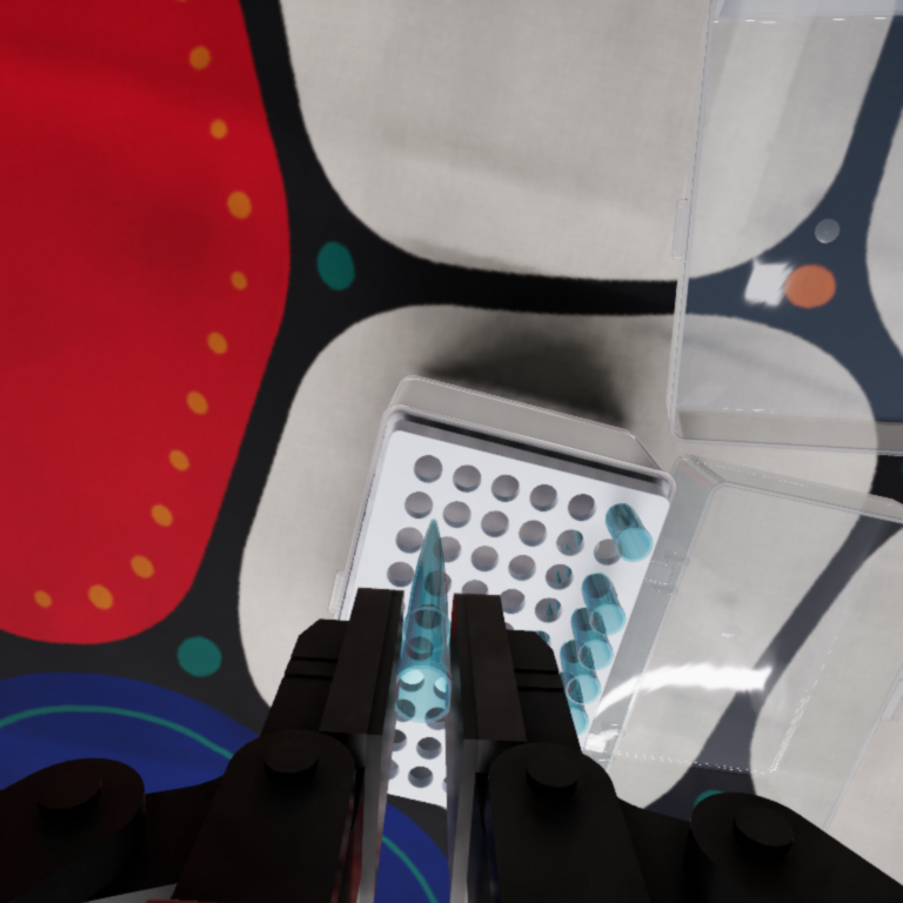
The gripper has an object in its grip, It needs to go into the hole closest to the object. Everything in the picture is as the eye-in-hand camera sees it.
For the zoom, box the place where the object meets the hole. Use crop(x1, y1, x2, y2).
crop(330, 440, 510, 620)
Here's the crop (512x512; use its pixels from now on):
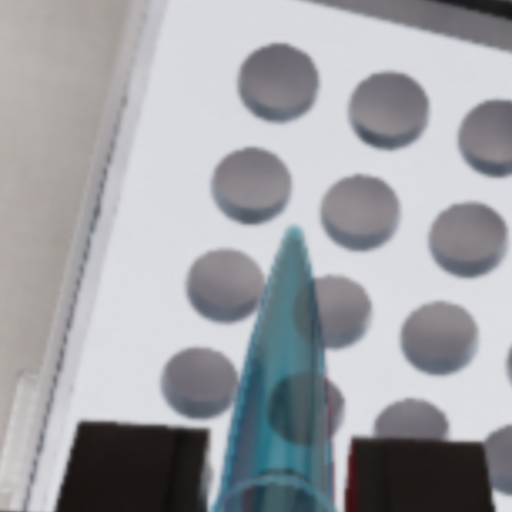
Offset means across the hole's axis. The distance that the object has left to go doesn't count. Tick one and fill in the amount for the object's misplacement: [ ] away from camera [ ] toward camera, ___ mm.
Away from camera, 1 mm
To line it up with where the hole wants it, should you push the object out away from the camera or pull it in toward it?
Pull in
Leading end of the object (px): (294, 233)
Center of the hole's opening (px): (279, 82)
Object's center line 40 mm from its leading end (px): (279, 450)
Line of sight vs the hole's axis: 18 degrees
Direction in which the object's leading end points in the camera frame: [0.00, -0.25, 0.97]
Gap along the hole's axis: 33 mm
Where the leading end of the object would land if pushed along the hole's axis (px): (308, 100)
